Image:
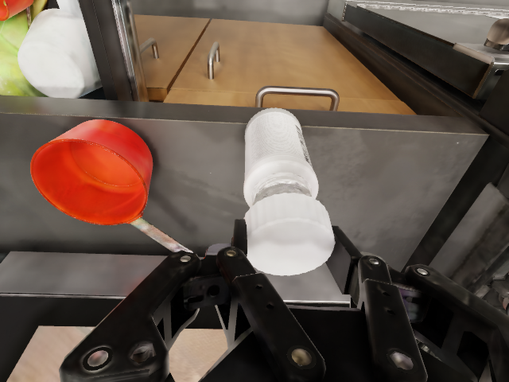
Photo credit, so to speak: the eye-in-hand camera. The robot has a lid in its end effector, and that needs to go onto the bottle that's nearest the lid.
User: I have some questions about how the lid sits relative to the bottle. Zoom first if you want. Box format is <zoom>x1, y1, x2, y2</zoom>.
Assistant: <zoom>210, 120, 360, 270</zoom>
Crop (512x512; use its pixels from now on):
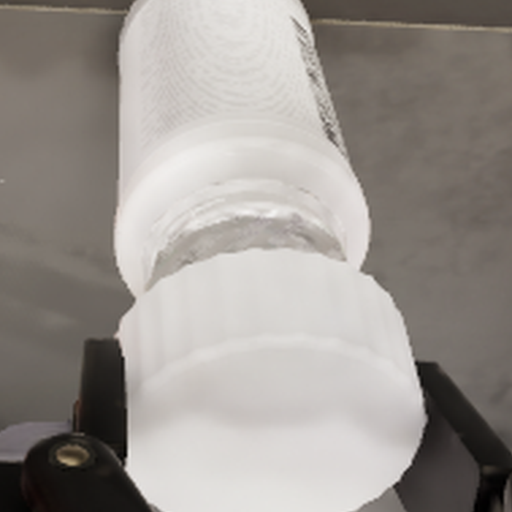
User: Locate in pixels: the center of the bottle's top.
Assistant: (248, 293)
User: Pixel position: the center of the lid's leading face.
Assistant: (257, 357)
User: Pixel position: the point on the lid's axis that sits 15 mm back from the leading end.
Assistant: (266, 426)
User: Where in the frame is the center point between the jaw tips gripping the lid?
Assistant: (253, 392)
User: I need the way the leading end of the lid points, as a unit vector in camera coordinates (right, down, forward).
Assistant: [-0.02, -0.66, 0.75]
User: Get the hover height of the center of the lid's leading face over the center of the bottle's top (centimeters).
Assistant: 2.20 cm
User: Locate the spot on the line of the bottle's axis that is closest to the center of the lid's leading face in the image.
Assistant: (260, 377)
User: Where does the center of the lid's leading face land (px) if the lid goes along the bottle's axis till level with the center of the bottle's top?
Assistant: (245, 273)
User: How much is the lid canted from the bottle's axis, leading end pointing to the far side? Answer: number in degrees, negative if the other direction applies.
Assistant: -1
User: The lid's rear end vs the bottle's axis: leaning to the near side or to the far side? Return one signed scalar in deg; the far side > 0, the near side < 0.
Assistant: +1
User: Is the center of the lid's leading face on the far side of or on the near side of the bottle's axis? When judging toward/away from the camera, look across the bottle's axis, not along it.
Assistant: near side
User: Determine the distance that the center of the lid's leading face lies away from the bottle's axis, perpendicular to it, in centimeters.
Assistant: 0.51 cm
